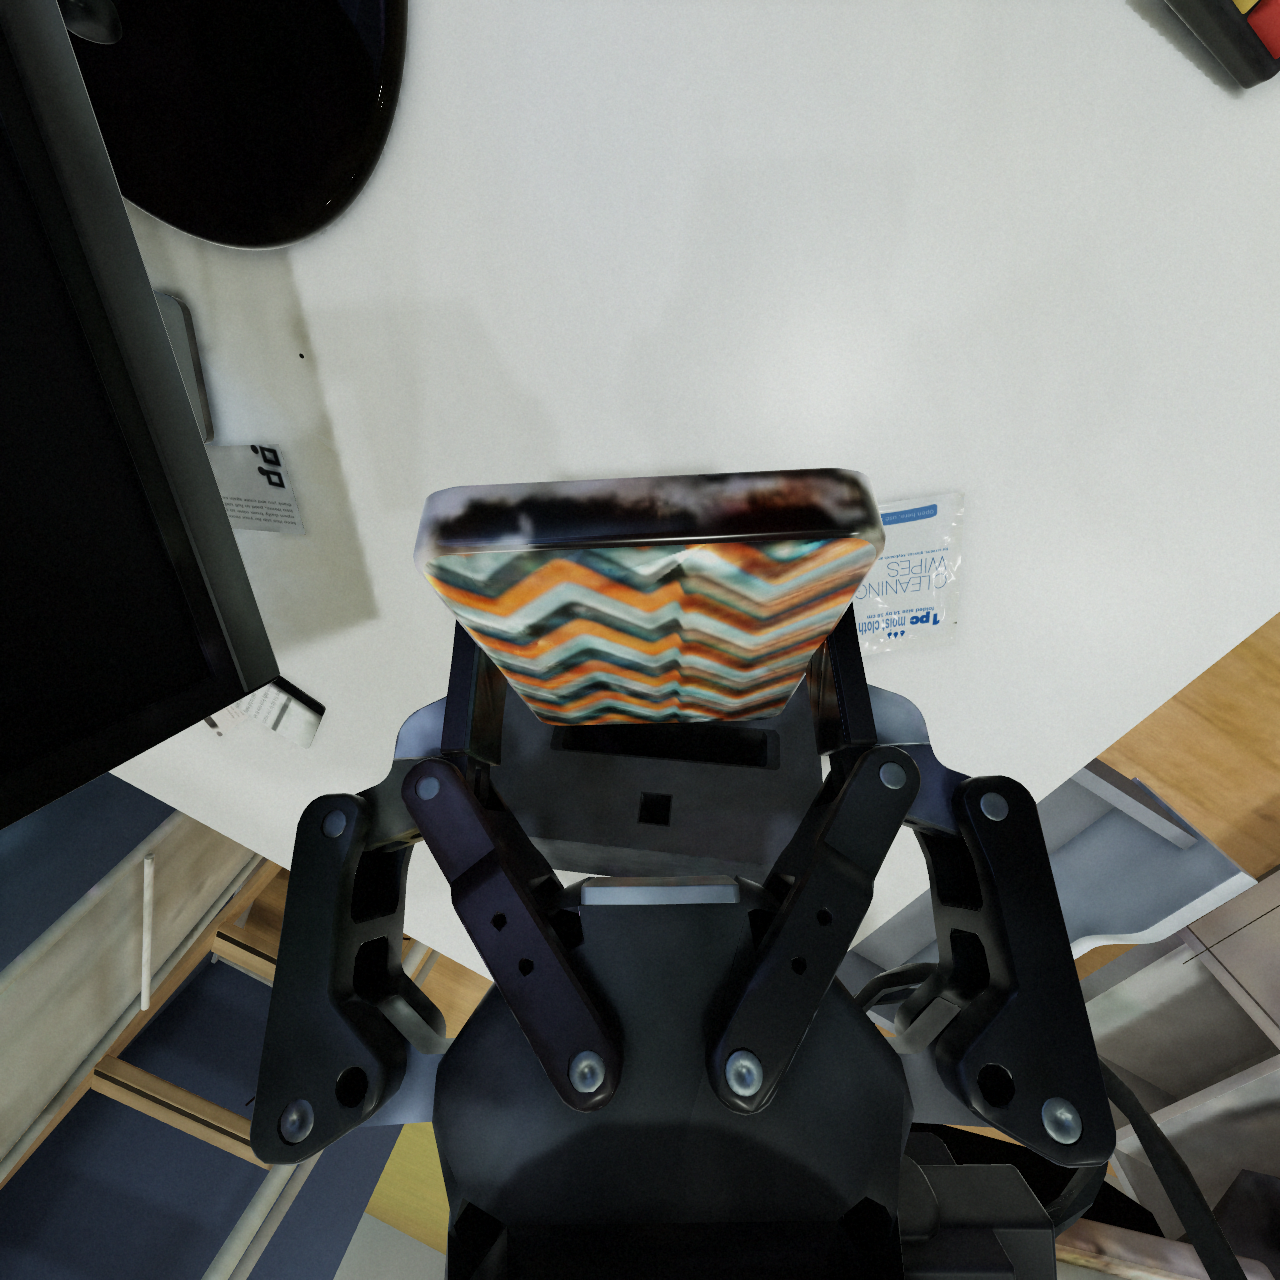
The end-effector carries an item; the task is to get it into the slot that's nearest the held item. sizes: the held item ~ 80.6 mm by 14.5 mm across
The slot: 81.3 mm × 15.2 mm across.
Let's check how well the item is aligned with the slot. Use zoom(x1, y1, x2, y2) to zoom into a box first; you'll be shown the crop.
zoom(320, 150, 1000, 830)
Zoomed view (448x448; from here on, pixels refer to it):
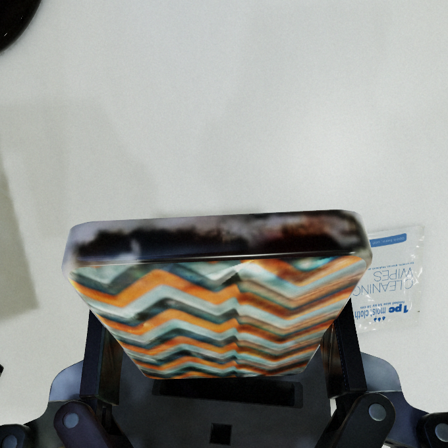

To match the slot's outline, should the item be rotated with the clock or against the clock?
with

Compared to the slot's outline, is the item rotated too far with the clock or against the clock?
against

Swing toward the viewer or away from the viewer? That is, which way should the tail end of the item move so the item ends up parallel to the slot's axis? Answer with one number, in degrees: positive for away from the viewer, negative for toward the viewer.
12

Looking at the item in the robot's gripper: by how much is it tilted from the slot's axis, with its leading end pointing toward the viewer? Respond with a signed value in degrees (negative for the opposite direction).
-12

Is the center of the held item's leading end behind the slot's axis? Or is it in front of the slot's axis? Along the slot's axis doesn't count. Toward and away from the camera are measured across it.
in front

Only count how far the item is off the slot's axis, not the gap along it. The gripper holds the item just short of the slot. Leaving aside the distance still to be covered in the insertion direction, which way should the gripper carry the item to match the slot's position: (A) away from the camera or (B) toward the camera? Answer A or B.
A

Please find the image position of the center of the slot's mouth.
[226, 388]

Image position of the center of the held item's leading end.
[223, 364]

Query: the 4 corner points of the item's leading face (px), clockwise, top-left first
[153, 354], [293, 349], [296, 376], [151, 380]

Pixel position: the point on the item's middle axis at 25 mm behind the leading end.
[221, 348]

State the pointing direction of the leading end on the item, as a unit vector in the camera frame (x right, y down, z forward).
[0.06, 0.42, 0.90]

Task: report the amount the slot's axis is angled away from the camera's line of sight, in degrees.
26

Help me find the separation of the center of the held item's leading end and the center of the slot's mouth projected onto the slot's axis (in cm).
3.27

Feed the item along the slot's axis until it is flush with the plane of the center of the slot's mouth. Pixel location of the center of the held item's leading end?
[226, 392]
